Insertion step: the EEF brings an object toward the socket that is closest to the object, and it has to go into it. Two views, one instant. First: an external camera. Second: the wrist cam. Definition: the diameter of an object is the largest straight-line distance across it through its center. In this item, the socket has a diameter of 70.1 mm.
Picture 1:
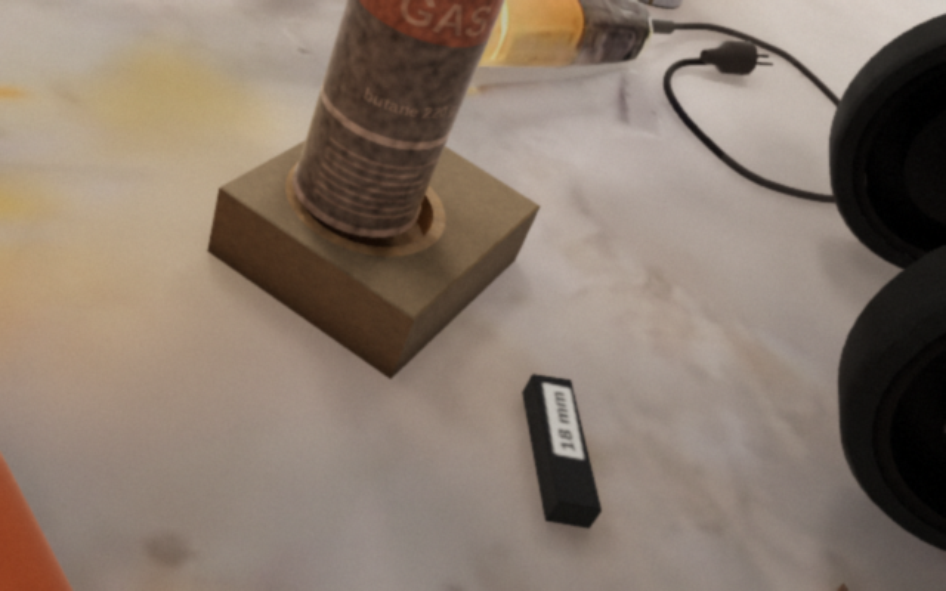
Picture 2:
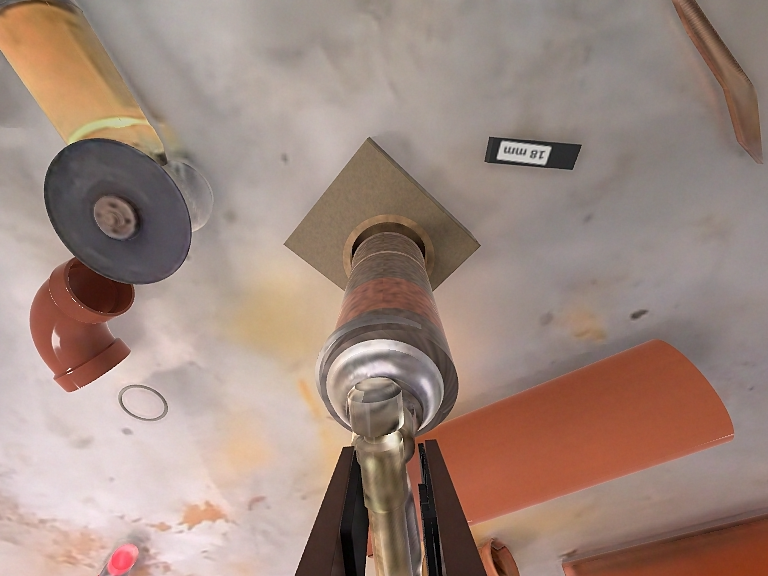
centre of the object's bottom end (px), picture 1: [356, 194]
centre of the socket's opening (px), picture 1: [367, 200]
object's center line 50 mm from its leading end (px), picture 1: [385, 114]
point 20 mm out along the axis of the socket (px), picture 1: [377, 169]
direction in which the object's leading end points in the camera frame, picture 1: [-0.35, 0.70, 0.63]
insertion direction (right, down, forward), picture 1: [-0.31, 0.70, 0.64]
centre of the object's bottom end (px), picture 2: [388, 267]
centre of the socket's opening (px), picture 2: [388, 260]
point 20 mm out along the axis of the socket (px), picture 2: [388, 268]
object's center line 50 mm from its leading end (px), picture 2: [388, 288]
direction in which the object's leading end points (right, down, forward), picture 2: [0.01, -0.39, 0.92]
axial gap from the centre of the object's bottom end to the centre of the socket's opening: 2.5 mm
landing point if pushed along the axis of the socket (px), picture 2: [388, 266]
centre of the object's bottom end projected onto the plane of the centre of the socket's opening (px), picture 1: [355, 198]

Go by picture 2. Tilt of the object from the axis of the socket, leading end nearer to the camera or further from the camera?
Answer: further

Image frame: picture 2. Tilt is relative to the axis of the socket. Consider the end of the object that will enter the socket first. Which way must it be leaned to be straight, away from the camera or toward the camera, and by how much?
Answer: Toward the camera, 2°

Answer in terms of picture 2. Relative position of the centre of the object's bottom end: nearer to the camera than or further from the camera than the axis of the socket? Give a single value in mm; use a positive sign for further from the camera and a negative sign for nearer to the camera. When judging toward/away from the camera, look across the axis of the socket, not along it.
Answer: +6.1
